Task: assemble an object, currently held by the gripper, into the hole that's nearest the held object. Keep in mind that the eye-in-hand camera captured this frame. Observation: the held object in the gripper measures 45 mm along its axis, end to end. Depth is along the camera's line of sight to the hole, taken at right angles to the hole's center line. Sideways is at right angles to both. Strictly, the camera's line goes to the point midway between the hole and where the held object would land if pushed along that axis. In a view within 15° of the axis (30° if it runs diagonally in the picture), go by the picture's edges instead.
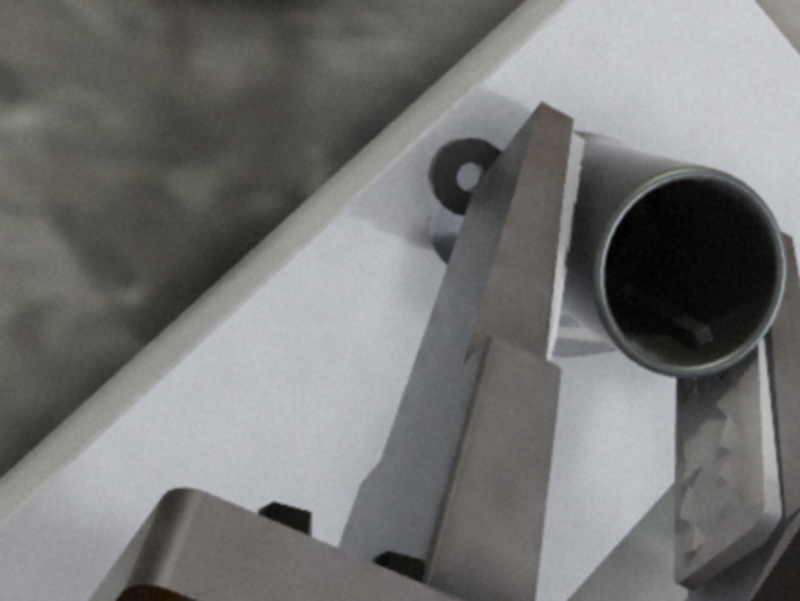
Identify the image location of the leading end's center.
(570, 217)

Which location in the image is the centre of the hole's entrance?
(574, 267)

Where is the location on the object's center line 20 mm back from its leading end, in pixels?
(616, 237)

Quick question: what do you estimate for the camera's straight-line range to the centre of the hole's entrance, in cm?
17.7 cm

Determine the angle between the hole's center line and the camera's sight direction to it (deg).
19.0

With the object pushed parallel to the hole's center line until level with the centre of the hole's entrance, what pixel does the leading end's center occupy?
(552, 208)

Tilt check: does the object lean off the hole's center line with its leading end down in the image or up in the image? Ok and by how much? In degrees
0.1 degrees down

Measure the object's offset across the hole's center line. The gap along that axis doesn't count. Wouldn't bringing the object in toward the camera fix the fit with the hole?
No
